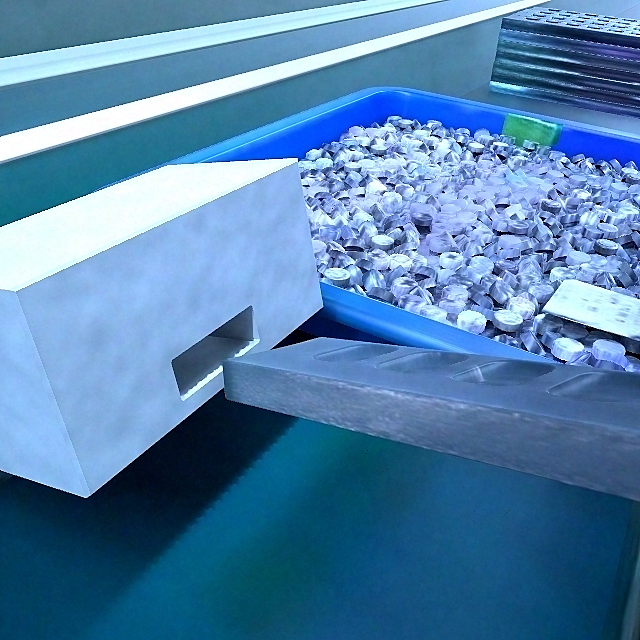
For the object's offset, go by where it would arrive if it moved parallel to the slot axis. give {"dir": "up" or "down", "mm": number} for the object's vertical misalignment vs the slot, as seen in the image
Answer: {"dir": "down", "mm": 2.2}
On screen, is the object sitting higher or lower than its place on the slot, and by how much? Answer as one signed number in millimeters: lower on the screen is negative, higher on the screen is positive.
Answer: -2.2 mm
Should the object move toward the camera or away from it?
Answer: away
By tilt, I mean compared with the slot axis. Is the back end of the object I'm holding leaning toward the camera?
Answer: Yes.
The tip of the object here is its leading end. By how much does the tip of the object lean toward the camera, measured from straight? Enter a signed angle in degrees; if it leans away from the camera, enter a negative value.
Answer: -15.2°
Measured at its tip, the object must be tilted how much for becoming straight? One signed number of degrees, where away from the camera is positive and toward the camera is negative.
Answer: -15.2°
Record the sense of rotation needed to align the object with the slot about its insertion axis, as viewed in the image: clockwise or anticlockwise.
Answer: anticlockwise
